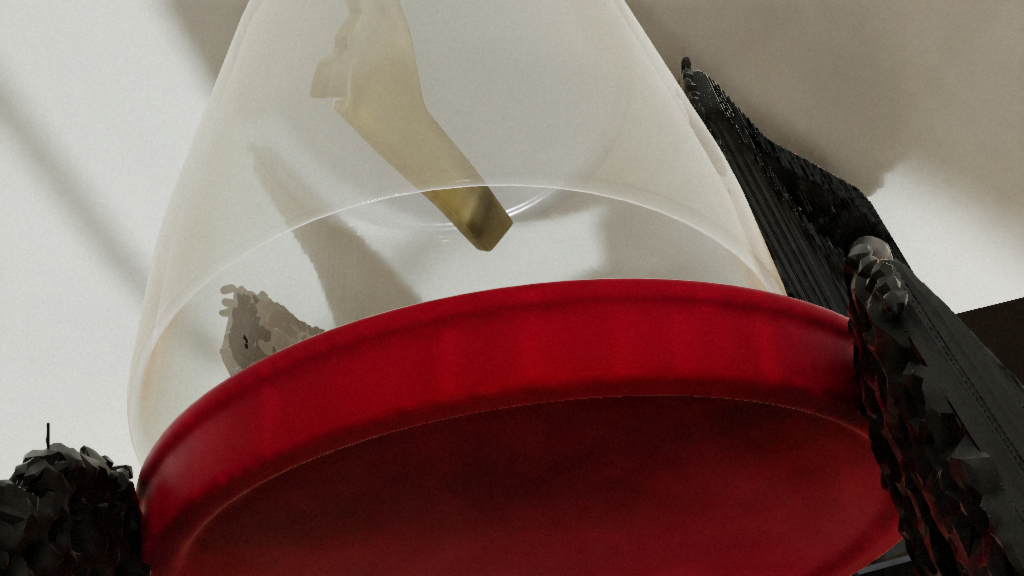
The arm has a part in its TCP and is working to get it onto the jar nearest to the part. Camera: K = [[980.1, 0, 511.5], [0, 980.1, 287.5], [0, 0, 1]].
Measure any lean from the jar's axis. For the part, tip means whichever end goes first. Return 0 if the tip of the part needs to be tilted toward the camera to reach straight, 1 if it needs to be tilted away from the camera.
1

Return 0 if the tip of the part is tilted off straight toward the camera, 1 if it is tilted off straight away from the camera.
0

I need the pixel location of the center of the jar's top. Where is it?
(476, 436)

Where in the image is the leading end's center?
(535, 496)

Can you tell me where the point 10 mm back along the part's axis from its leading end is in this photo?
(545, 570)

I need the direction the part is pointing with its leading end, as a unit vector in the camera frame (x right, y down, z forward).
[-0.12, -0.81, 0.57]

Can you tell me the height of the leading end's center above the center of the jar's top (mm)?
10.1 mm

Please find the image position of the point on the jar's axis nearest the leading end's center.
(483, 499)

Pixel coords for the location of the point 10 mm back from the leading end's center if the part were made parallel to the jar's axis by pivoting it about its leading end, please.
(545, 565)

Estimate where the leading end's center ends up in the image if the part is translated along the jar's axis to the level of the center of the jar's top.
(525, 434)
